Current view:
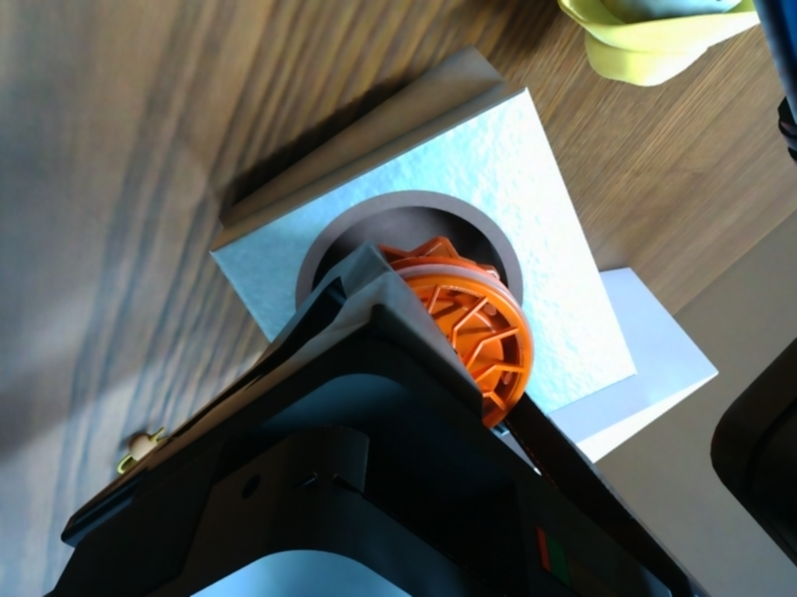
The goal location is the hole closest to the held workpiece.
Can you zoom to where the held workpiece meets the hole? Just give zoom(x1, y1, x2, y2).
zoom(120, 100, 530, 510)
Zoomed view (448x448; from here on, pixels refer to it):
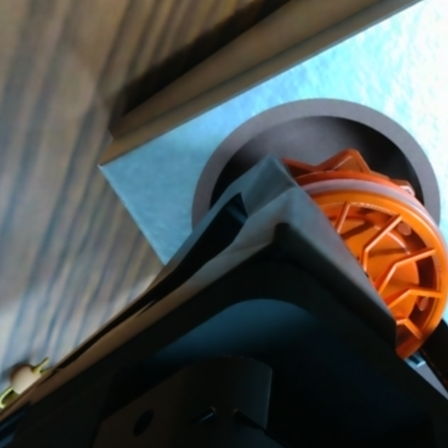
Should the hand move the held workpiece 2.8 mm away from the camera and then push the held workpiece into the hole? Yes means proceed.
No. That move goes the wrong way. Swing the held workpiece's rear end 4.3° toward the camera, pivoting on its leading end. Shift the held workpiece 2.8 mm toward the camera. Then slide it straight in.
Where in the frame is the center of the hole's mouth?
(317, 221)
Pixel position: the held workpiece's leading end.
(323, 242)
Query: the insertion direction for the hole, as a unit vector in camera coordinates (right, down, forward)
[-0.08, -0.39, 0.92]
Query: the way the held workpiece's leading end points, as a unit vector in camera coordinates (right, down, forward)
[-0.12, -0.45, 0.88]
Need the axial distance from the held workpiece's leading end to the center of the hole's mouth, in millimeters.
7.2
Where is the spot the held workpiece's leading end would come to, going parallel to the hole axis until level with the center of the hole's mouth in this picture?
(320, 231)
